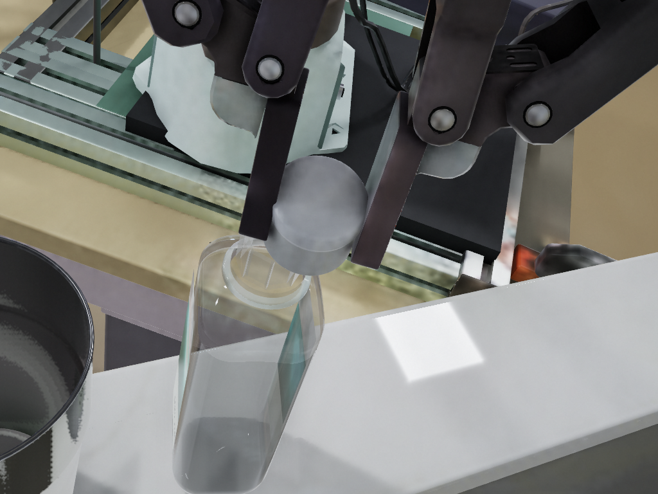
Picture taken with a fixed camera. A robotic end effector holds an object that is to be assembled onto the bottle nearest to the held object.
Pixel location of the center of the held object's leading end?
[307, 234]
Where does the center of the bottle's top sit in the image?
[276, 237]
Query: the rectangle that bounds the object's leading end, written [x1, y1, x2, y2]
[262, 195, 351, 276]
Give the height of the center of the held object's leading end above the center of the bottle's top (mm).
4.9
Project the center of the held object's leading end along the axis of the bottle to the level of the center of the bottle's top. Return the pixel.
[303, 247]
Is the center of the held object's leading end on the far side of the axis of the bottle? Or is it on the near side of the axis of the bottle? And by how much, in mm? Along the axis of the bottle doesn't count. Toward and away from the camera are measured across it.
0.5 mm to the near side
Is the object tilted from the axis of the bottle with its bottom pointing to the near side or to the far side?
far side
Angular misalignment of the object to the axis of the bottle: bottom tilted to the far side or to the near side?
far side
